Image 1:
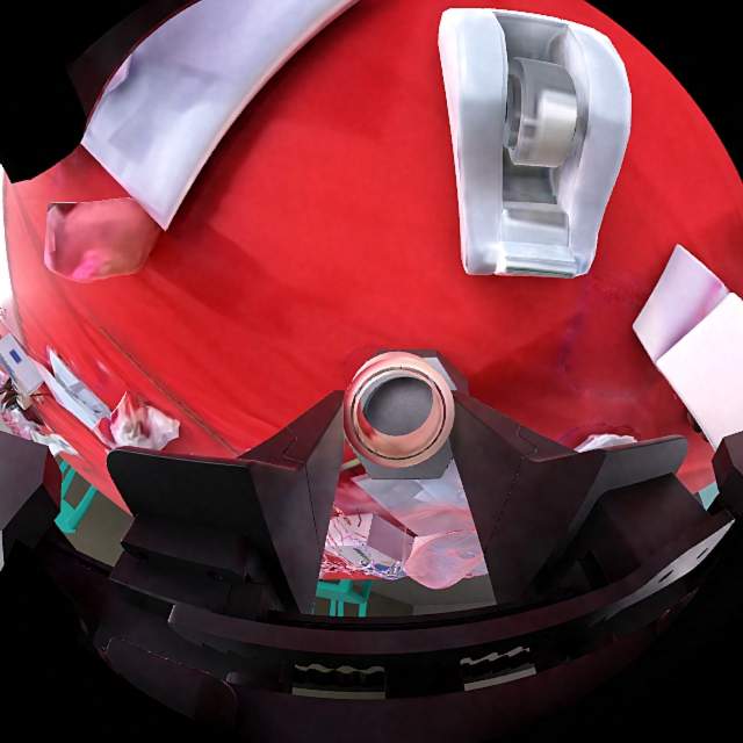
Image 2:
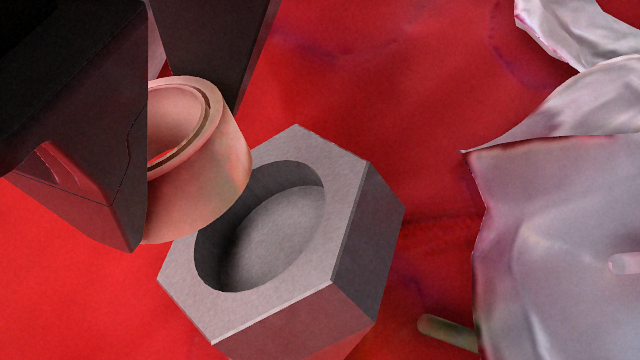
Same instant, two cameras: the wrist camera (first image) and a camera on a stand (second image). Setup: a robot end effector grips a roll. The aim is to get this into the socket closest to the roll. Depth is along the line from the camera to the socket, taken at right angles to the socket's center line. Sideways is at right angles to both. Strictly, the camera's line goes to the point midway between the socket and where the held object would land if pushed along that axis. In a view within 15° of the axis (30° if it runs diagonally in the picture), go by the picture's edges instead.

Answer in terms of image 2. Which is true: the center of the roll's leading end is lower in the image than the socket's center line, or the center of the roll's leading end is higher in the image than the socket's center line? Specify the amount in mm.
Lower, 5.8 mm

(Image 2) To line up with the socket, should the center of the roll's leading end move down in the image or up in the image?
Up

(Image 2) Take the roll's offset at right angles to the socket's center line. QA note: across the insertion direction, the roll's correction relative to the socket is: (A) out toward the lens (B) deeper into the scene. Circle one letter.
A

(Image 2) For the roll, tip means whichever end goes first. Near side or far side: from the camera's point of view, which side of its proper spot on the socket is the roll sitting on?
Far side

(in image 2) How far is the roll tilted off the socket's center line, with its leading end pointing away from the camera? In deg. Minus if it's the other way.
6

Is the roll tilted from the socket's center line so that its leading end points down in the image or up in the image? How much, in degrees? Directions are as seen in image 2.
Down, 12°

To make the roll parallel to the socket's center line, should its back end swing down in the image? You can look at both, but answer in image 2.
Yes
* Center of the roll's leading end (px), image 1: (397, 400)
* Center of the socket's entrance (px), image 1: (404, 420)
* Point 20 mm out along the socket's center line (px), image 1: (400, 426)
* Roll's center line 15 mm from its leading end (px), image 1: (398, 412)
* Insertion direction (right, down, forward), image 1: [0.17, 0.04, 0.98]
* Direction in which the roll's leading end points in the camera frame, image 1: [0.04, -0.16, 0.99]
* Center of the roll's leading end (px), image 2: (178, 184)
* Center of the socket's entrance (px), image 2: (256, 222)
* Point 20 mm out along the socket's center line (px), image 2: (205, 174)
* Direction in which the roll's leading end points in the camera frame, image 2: [0.29, 0.67, 0.68]
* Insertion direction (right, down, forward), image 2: [0.51, 0.57, 0.64]
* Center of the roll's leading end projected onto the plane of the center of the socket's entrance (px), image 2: (226, 227)
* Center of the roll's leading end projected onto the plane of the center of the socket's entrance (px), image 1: (401, 398)

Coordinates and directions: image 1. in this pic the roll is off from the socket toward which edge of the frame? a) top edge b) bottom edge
a
